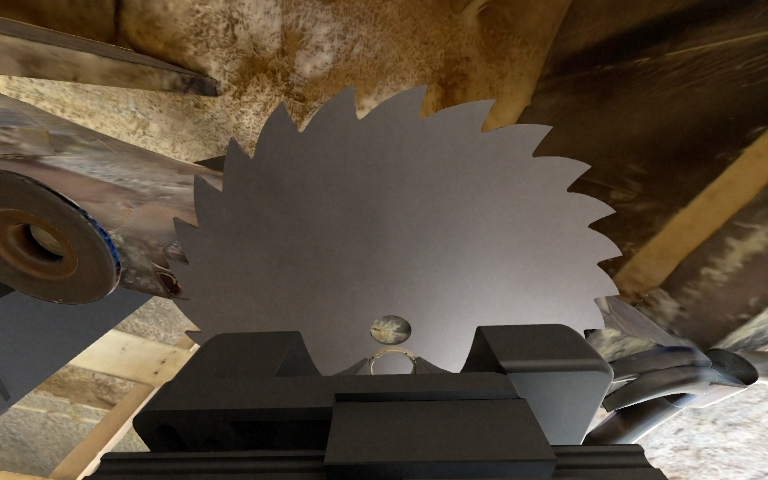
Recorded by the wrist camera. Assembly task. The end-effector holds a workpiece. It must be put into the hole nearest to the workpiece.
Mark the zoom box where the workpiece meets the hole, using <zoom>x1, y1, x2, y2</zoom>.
<zoom>340, 290, 450, 400</zoom>
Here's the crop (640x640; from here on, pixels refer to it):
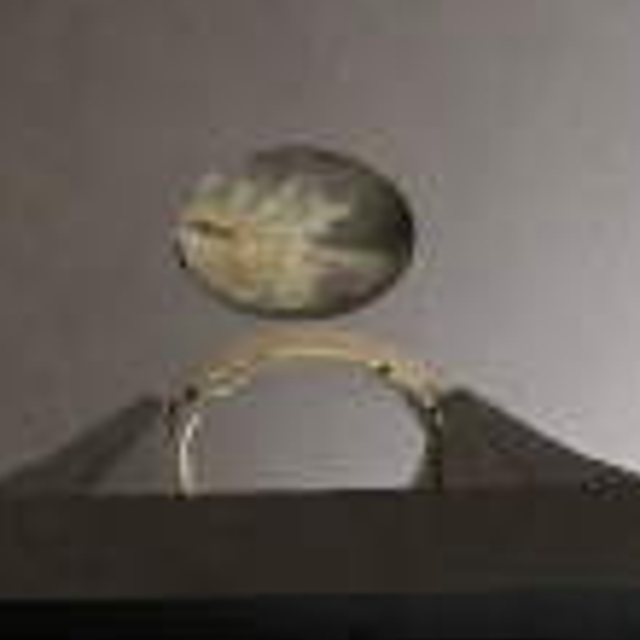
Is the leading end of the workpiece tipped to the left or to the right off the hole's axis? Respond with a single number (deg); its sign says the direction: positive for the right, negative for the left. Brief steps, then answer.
Leading end at x=305, y=437
10 mm back along its center line: x=308, y=521
If it were straight, that would be at x=308, y=528
The difference has a component of 0.2 px to the right
At about 10.02 px/mm, that's 0.2 / 10.02 = 0.0 mm
Its rear end leans asin(0.0 / 10) = 0° that way
So: 0
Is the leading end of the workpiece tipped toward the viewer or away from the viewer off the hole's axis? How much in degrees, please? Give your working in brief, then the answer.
If it were straight, the workpiece would be seen about 54° from end-on
It's seen about 48° from end-on
Its rear end leans 54 - 48 = 6° toward the viewer, so its leading end points away from the viewer
So: 6 deg away
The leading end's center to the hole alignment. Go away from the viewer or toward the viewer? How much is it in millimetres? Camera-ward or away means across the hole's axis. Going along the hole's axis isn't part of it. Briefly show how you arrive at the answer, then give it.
Leading end at x=305, y=437, hole at x=294, y=238
Gap along the axis ≈ 29.4 mm
Pushed straight in, it lands at x=300, y=222
Its miss has a component of 15.7 px toward the viewer
Scale that way ≈ 5.79 px/mm
Offset = 15.7 / 5.79 = 2.7 mm
So: 2.7 mm away
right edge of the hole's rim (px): x=417, y=236
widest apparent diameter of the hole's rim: 242 px
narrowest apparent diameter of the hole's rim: 175 px
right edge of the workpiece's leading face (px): x=449, y=435
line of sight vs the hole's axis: 47 deg
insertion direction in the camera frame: [0.01, -0.45, 0.89]
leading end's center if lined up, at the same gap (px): x=299, y=454
